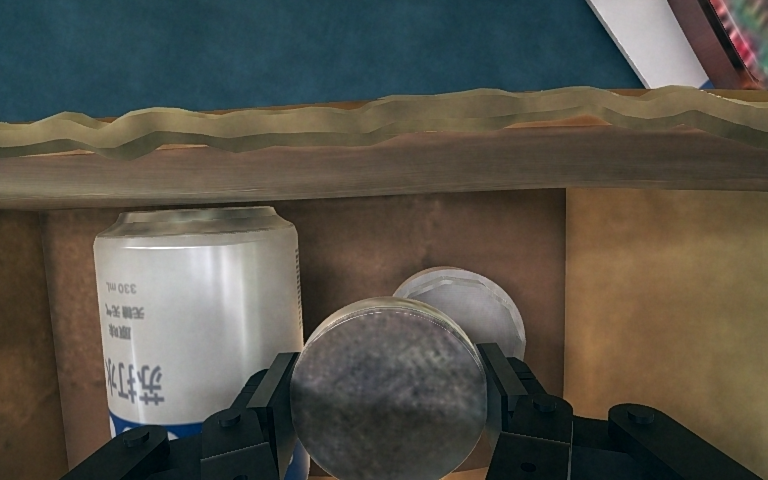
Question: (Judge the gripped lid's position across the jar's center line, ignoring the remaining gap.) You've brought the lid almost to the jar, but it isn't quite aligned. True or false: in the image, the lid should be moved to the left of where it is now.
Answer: False
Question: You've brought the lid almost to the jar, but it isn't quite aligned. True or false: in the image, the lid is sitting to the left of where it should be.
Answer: True
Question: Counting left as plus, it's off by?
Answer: 22.6 mm
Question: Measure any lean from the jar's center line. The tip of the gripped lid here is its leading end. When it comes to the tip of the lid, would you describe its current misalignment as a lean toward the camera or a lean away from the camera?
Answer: Toward
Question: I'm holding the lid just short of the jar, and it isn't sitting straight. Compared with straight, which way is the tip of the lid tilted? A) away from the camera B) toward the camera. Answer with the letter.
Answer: B
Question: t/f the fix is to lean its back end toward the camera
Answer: true
